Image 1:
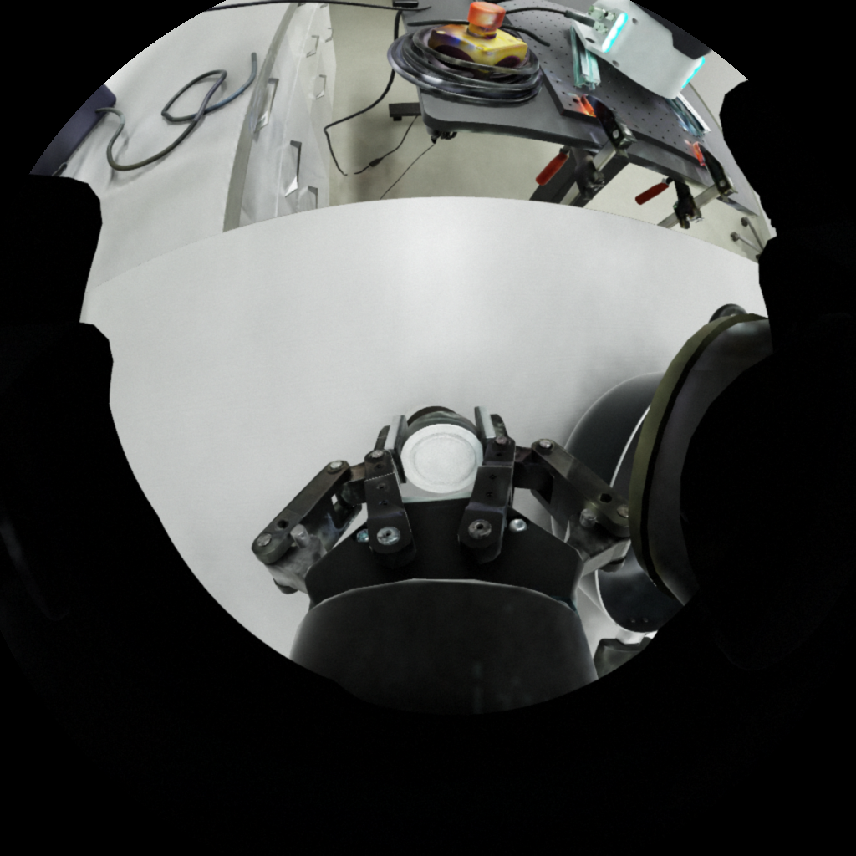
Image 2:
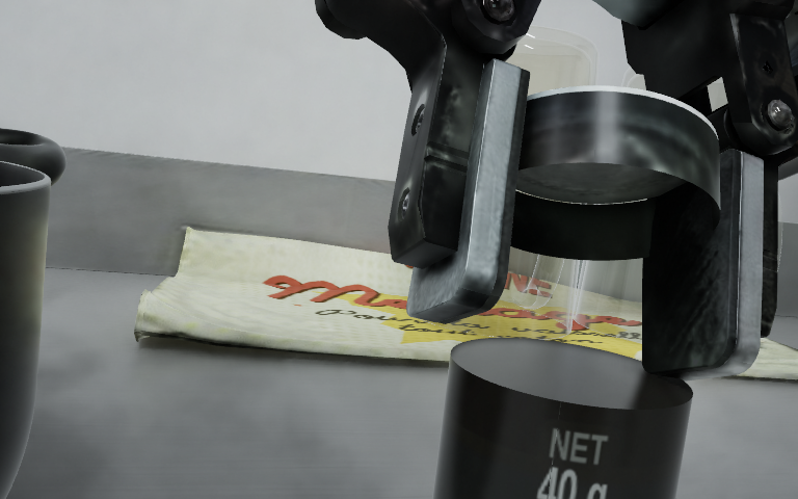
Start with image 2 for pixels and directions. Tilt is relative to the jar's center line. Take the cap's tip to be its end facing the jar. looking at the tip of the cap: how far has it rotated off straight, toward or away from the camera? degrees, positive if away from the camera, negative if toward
-26°

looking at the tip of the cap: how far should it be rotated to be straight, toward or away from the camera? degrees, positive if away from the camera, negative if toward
+26°

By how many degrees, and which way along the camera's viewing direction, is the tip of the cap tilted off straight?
26° toward the camera

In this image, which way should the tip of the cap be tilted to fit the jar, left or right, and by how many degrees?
Left, 5 degrees

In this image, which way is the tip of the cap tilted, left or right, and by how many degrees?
Right, 5 degrees

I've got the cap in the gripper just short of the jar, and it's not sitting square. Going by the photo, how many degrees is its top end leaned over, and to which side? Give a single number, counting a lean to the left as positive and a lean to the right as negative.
5°
